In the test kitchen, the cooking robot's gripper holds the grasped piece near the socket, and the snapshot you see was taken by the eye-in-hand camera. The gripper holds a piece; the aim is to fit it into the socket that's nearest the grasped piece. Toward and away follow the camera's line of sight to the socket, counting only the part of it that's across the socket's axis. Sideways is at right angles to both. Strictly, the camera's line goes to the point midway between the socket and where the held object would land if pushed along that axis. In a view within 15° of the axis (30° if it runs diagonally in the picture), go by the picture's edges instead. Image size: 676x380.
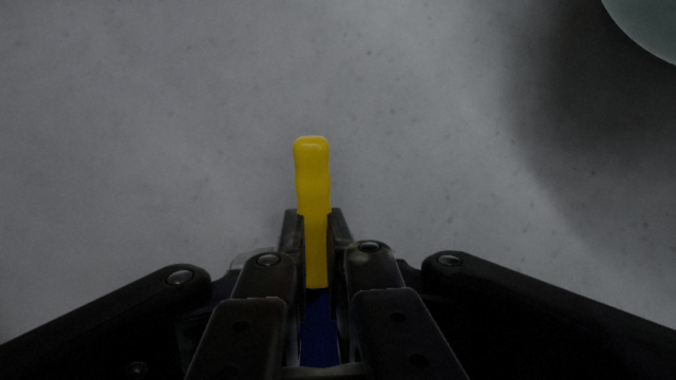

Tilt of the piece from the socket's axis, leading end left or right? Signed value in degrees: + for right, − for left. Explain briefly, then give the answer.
Leading end at (317, 283)
50 mm back along its center line: (310, 145)
If it were straight, that would be at (267, 162)
The difference has a component of 48.3 px right
At about 3.26 px/mm, that's 48.3 / 3.26 = 14.8 mm
Its back end leans asin(14.8 / 50) = 17° that way, so its leading end points left
So: -17
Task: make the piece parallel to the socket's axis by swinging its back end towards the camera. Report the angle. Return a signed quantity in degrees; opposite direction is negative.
8
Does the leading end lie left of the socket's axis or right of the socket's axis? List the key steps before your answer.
Leading end at (317, 283), socket at (301, 289)
Gap along the axis ≈ 1.5 mm
Pushed straight in, it lands at (318, 285)
Its miss has a component of 17.0 px right
Scale that way ≈ 2.79 px/mm
Offset = 17.0 / 2.79 = 6.1 mm
So: right
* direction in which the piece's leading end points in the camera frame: [0.03, 0.95, 0.30]
